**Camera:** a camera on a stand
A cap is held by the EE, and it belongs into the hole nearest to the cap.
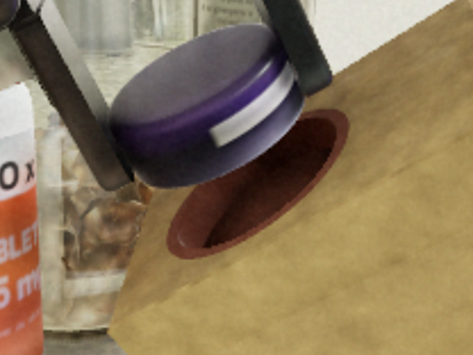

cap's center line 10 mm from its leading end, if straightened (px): (191, 95)
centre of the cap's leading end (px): (219, 131)
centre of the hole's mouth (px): (253, 181)
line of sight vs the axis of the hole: 68.8°

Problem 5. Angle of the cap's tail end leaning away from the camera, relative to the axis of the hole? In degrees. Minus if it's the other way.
-7.3
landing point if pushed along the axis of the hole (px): (253, 176)
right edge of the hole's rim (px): (331, 120)
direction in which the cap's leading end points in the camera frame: [0.43, 0.73, 0.53]
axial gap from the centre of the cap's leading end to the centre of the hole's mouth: 13 mm

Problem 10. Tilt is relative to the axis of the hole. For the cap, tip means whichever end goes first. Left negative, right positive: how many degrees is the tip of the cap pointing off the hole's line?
-9.4°

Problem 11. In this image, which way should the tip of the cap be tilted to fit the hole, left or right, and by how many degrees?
Right, 9.4 degrees
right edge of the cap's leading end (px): (300, 85)
